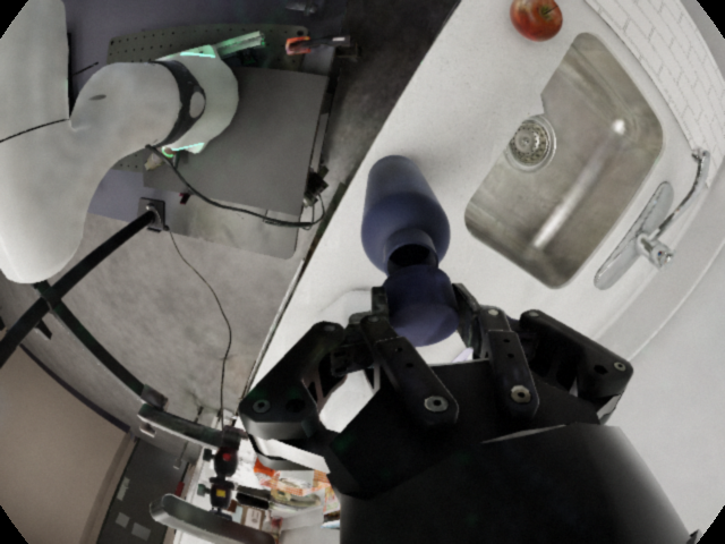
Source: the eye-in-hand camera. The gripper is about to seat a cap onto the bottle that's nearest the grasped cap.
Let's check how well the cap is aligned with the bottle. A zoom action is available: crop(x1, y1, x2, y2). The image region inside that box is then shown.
crop(320, 210, 480, 370)
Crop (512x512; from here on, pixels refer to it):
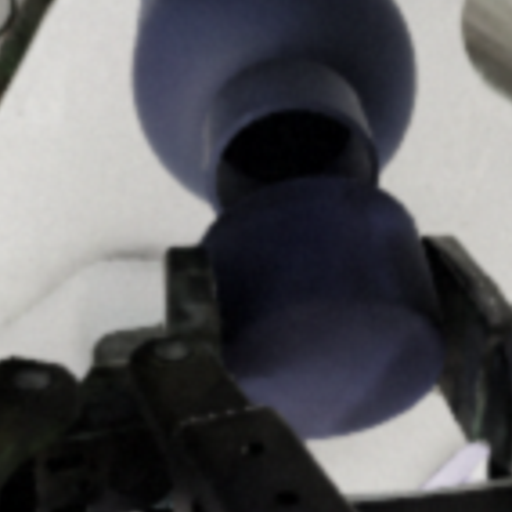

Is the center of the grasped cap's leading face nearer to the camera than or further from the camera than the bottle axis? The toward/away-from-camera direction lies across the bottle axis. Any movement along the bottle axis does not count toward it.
Further

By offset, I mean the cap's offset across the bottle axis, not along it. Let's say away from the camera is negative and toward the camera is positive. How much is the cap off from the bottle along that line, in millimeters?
-1.6 mm

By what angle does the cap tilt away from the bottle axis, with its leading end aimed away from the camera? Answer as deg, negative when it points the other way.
-13.2

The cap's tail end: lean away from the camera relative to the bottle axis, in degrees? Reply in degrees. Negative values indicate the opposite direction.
13.2

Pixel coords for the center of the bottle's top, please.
(293, 180)

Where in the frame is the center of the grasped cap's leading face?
(307, 256)

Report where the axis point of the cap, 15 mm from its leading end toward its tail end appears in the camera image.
(318, 320)

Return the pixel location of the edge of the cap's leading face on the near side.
(293, 175)

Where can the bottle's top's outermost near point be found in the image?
(278, 101)

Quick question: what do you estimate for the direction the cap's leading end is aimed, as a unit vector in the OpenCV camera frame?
[-0.02, -0.71, 0.71]

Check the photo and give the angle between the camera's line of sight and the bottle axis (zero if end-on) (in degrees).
31.6

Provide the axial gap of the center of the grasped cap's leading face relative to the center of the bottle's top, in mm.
24.9

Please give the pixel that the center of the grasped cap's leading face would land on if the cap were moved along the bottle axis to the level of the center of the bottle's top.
(294, 186)
